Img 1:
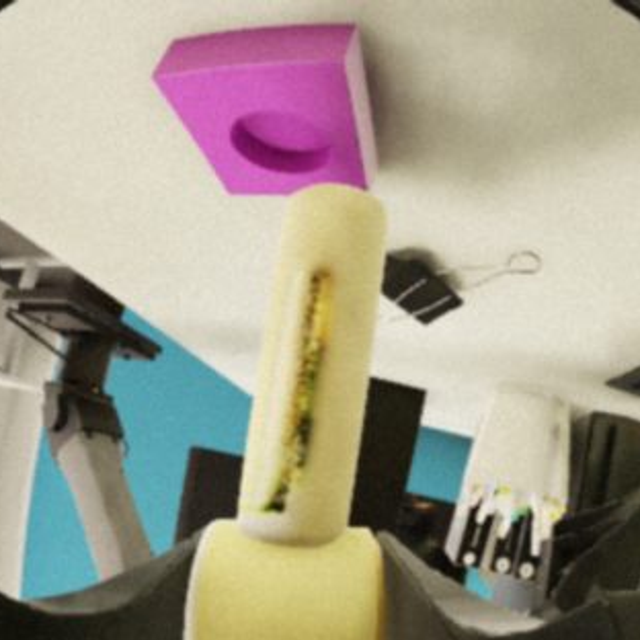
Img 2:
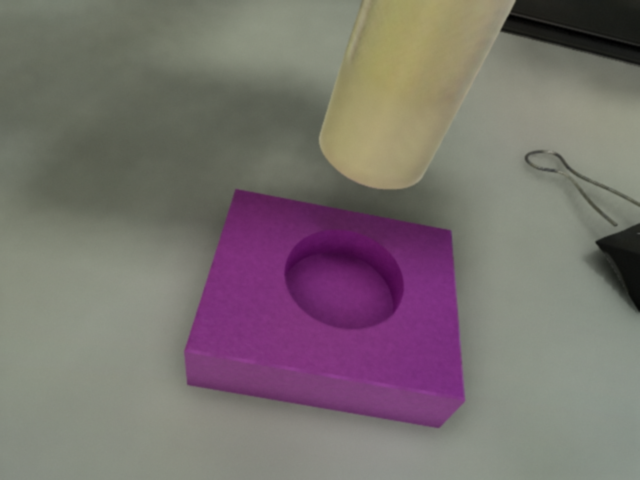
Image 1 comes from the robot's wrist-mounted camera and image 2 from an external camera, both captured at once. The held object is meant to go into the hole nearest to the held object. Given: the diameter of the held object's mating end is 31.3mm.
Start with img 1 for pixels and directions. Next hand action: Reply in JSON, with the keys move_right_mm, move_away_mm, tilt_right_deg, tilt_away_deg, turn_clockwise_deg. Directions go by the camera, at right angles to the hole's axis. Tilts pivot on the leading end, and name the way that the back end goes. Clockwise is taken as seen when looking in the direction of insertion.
{"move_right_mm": -22.5, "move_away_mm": 8.0, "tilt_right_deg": -7, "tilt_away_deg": -3, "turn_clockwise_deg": 0}
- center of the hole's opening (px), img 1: (280, 144)
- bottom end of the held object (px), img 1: (336, 204)
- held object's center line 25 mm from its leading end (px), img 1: (329, 278)
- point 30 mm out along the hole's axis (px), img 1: (257, 214)
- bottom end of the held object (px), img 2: (369, 159)
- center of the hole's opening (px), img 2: (344, 275)
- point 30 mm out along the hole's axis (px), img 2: (369, 204)
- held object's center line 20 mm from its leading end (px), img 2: (395, 97)
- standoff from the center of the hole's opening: 24 mm
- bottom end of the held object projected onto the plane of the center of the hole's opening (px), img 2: (352, 216)
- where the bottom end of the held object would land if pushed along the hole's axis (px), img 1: (351, 147)
